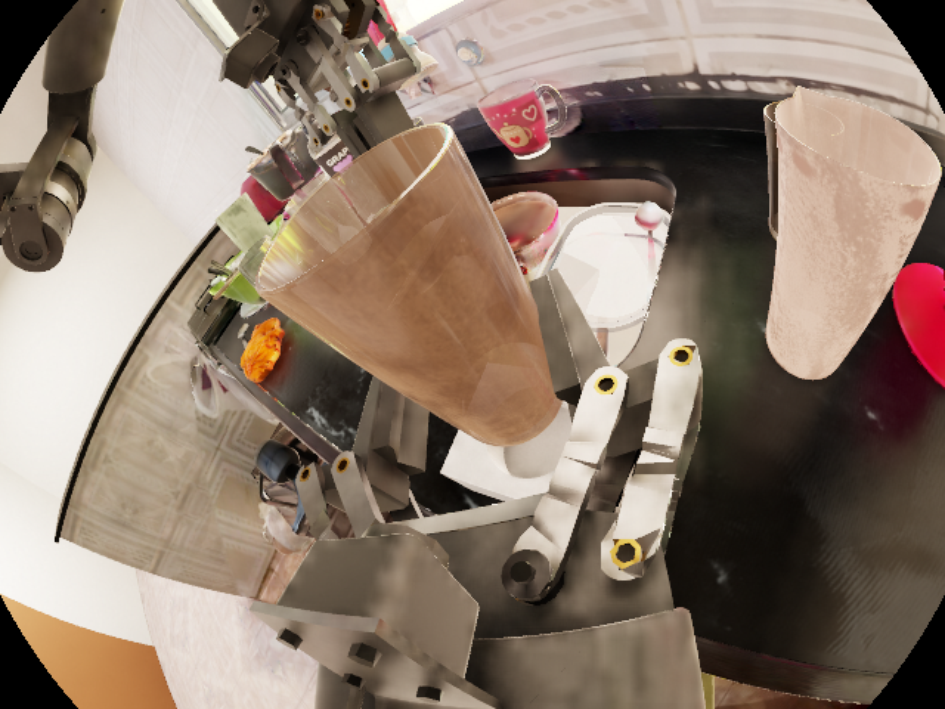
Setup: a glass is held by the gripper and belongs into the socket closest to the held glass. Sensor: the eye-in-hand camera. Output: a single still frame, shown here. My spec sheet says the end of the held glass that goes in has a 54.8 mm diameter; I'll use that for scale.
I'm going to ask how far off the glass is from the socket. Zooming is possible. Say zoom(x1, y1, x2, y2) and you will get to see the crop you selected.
zoom(160, 120, 650, 610)
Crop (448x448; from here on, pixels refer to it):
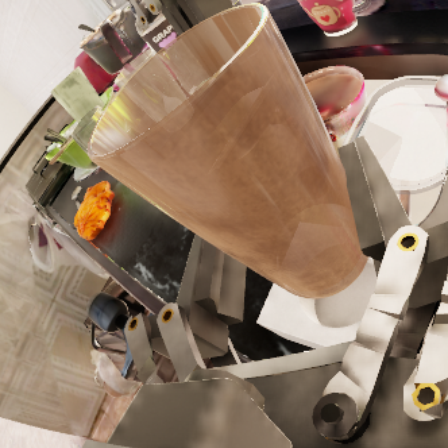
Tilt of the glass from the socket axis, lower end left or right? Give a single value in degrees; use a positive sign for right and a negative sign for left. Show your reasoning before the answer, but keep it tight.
Lower end at [321, 251]
50 mm back along its center line: [272, 193]
If it were straight, that would be at [274, 192]
The difference has a component of 1.6 px left
At about 2.41 px/mm, that's 1.6 / 2.41 = 0.7 mm
Its tail end leans asin(0.7 / 50) = 1° that way, so its lower end points right
Answer: 1
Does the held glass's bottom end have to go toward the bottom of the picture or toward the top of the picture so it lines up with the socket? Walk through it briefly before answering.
Lower end at [321, 251], socket at [340, 283]
Gap along the axis ≈ 46.1 mm
Pushed straight in, it lands at [349, 285]
Its miss has a component of 3.8 px toward the bottom of the picture
Scale that way ≈ 1.48 px/mm
Offset = 3.8 / 1.48 = 2.6 mm
Answer: up
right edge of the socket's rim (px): [384, 273]
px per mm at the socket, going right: 1.6
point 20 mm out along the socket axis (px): [328, 270]
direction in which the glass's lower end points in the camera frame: [0.46, 0.53, 0.72]
